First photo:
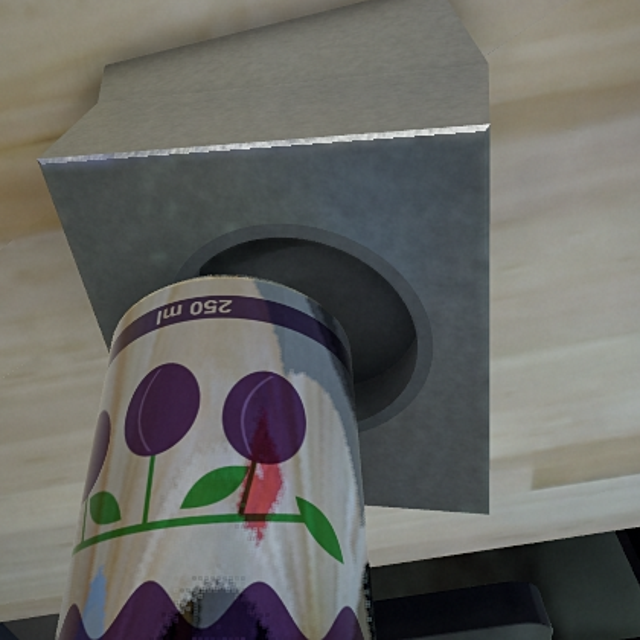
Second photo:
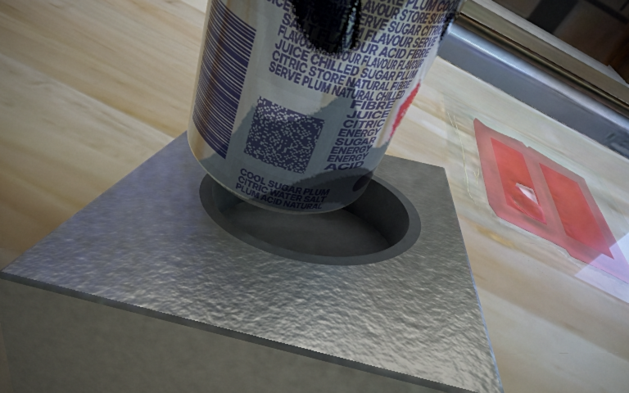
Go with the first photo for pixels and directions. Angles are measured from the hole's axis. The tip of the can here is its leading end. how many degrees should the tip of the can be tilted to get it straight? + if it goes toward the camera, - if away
-7°

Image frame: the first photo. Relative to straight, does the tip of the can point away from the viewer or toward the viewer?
toward

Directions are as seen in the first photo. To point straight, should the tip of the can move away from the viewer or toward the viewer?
away

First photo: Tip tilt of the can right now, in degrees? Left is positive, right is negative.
+15°

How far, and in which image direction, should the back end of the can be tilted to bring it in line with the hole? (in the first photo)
15° to the left

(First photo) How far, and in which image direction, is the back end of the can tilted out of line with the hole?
15° to the right

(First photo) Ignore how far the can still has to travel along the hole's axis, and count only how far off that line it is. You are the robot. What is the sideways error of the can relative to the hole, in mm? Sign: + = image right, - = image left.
-14 mm
